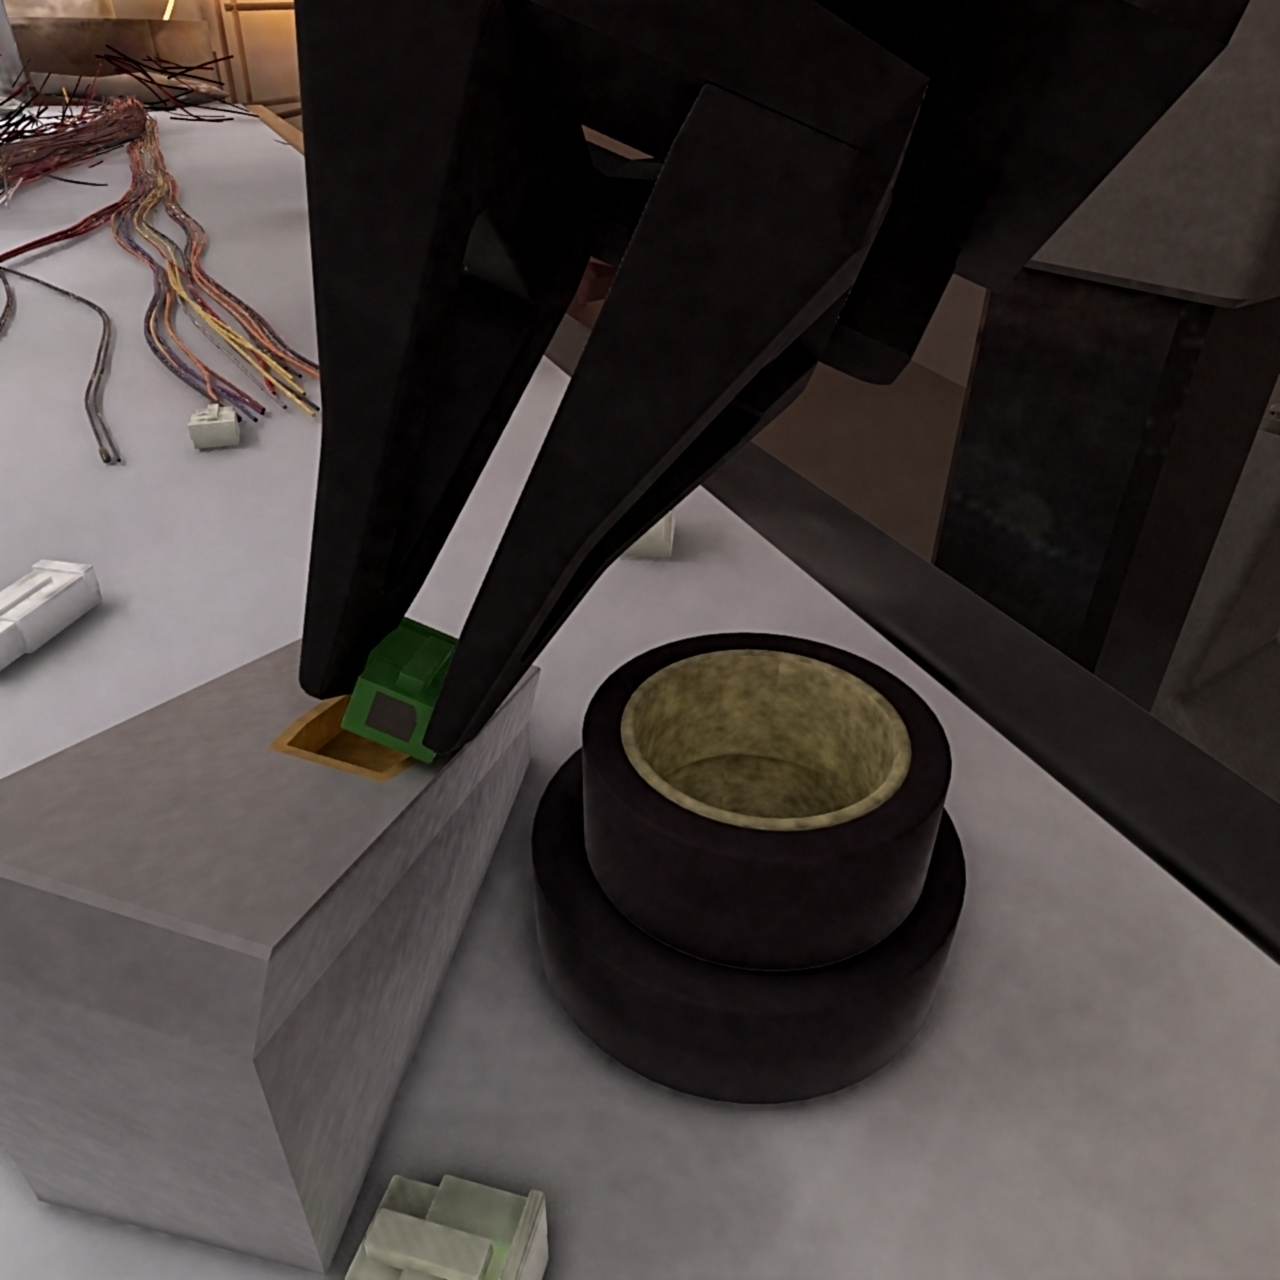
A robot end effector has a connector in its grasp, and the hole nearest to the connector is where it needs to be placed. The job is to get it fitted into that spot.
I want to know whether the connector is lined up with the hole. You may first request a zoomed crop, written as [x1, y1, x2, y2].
[190, 530, 540, 880]
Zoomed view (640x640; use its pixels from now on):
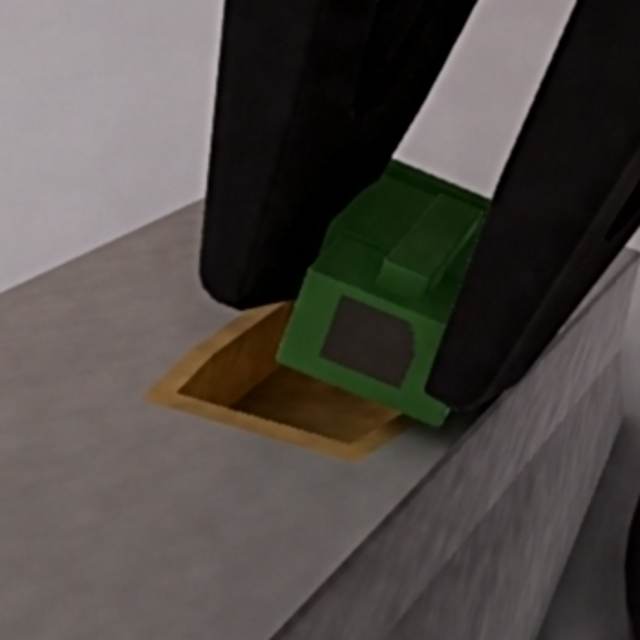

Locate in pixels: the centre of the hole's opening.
[329, 366]

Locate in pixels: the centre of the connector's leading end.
[396, 343]

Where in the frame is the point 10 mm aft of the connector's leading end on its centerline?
[441, 227]

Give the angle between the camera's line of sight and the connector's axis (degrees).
63

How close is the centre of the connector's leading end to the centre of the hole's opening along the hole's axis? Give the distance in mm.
2.3 mm

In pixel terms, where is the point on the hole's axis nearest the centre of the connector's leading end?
[334, 337]

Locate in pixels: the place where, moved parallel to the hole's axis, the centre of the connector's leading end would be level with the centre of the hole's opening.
[391, 371]

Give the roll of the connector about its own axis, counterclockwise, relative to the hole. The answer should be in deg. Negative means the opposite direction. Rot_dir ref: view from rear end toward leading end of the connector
7

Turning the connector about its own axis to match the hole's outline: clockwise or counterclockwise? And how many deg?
7° clockwise

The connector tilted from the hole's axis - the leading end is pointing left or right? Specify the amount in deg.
9° left

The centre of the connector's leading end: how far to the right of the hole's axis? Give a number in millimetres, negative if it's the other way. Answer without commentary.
4.4

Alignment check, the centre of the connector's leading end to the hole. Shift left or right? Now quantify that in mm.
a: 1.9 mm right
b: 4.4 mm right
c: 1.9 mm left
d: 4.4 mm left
d

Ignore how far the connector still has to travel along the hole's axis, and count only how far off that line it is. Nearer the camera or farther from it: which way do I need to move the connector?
Nearer the camera.

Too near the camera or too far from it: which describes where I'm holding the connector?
Too far from it.

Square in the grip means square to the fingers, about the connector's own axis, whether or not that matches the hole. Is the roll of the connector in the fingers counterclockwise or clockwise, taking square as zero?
counterclockwise

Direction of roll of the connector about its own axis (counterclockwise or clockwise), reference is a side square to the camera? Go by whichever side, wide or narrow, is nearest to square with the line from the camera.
clockwise
